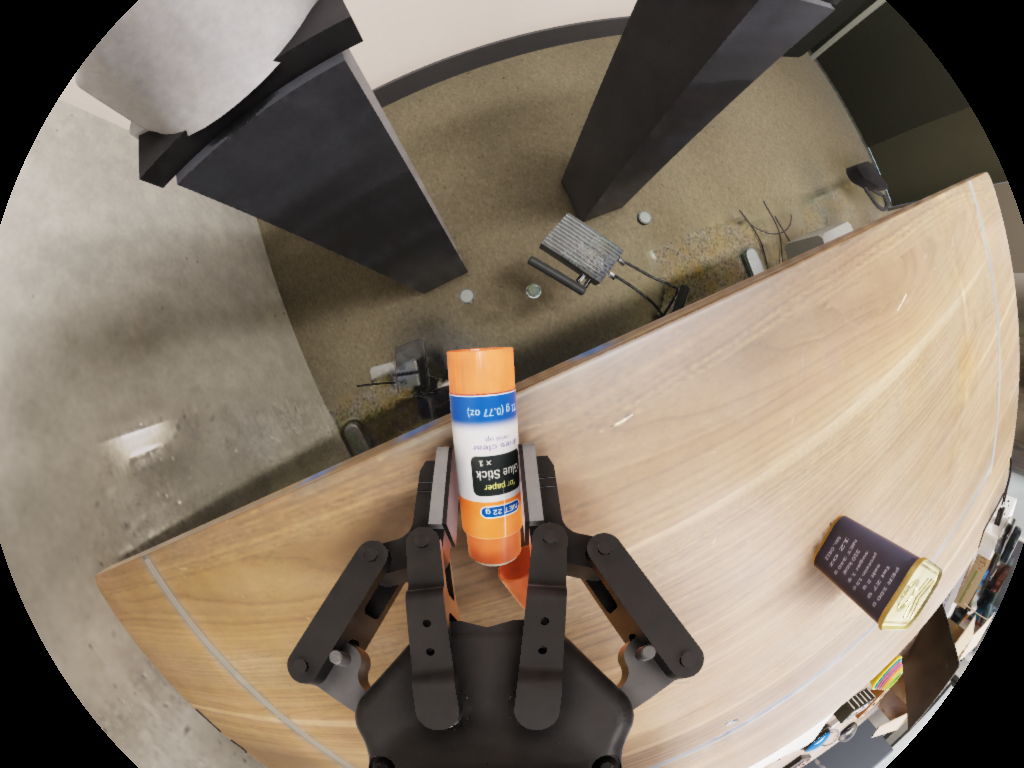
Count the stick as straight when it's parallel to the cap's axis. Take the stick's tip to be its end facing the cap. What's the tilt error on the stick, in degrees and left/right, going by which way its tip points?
25° left

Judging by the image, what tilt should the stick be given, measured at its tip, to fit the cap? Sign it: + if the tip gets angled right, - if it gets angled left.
25°

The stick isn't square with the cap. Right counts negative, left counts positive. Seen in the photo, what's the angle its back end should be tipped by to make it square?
25°

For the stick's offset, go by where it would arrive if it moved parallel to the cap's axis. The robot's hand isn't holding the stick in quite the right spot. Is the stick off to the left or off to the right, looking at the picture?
It's off to the left.

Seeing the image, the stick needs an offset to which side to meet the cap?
The right

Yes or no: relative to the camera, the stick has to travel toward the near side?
No
